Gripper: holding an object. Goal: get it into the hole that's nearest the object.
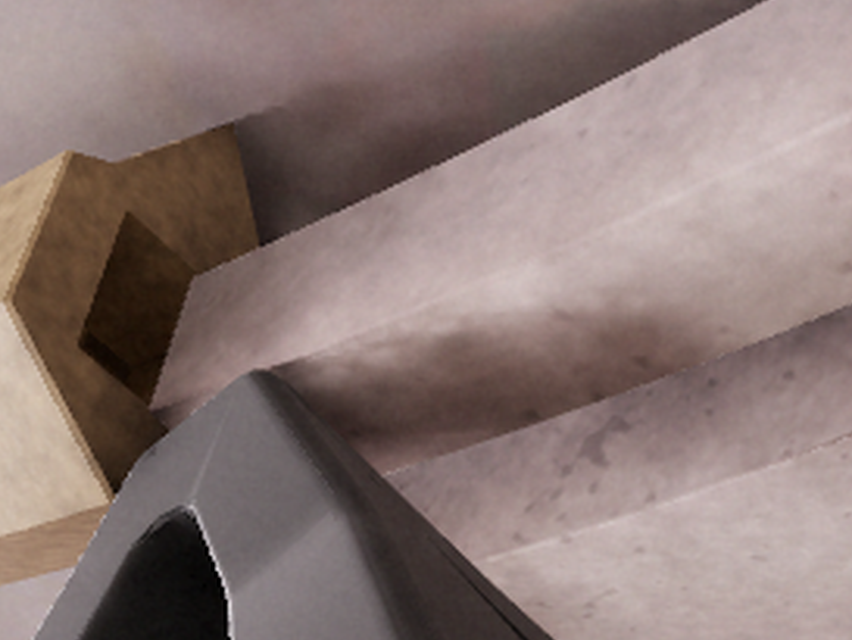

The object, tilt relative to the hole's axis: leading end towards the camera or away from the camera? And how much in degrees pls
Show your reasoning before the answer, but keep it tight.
If it were straight, the object would be seen about 52° from end-on
It's seen about 50° from end-on
Its back end leans 52 - 50 = 2° towards the camera, so its leading end points away from the camera
So: Away, 2°

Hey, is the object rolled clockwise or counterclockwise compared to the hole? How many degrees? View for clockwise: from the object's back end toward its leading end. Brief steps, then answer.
Across its leading end, its midline runs from (168, 342) to (288, 441)
Matched to the hole, that would run from (168, 342) to (288, 442)
So it's rolled about 0°
So: 0°

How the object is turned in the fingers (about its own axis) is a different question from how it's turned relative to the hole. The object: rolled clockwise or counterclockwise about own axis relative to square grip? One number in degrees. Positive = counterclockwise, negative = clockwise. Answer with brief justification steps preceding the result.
Across its leading end, its midline runs from (168, 342) to (288, 441)
Square in the fingers, that would run from (169, 340) to (288, 443)
So it's rolled about 1° counterclockwise
So: 1

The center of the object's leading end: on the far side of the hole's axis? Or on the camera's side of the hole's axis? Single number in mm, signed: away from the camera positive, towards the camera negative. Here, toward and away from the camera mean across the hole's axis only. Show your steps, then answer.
Leading end at (230, 393), hole at (168, 331)
Gap along the axis ≈ 1.4 mm
Pushed straight in, it lands at (218, 398)
Its miss has a component of 21.2 px away from the camera
Scale that way ≈ 7.17 px/mm
Offset = 21.2 / 7.17 = 3.0 mm
So: 3.0
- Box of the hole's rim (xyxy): [76, 208, 248, 457]
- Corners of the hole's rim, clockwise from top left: (126, 208), (248, 319), (211, 457), (76, 345)
